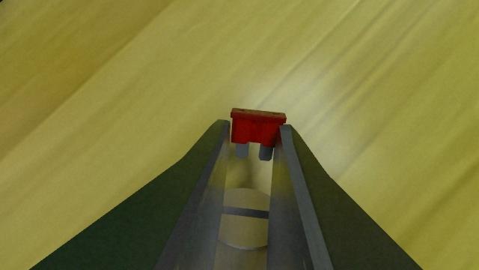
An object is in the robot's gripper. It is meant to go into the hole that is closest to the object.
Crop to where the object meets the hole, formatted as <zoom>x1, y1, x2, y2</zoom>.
<zoom>150, 80, 330, 260</zoom>
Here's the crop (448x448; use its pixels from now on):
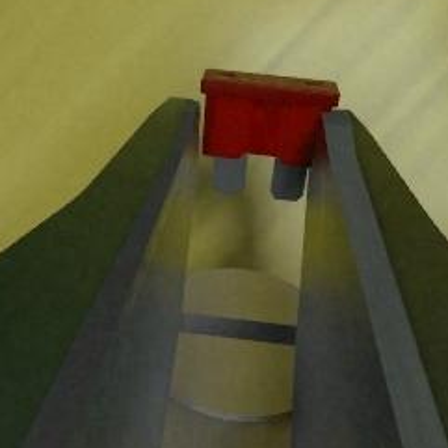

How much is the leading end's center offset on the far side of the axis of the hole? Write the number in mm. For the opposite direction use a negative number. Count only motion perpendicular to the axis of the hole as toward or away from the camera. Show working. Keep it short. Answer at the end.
Leading end at [256, 196], hole at [239, 328]
Gap along the axis ≈ 21.0 mm
Pushed straight in, it lands at [242, 304]
Its miss has a component of 24.8 px away from the camera
Scale that way ≈ 4.06 px/mm
Offset = 24.8 / 4.06 = 6.1 mm
Answer: 6.1

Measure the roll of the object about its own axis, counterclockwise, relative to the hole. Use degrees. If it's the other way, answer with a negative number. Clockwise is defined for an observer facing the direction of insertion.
-1

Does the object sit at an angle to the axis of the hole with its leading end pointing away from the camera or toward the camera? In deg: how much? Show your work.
Leading end at [256, 196]
10 mm back along its center line: [263, 139]
If it were straight, that would be at [263, 137]
The difference has a component of 2.2 px toward the camera
At about 2.37 px/mm, that's 2.2 / 2.37 = 0.9 mm
Its rear end leans asin(0.9 / 10) = 5° that way, so its leading end points away from the camera
Answer: away, 5°
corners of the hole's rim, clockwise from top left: [182, 312], [298, 326], [300, 346], [178, 331]
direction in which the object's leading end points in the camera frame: [-0.08, 0.89, 0.44]
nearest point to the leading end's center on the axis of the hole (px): [253, 215]
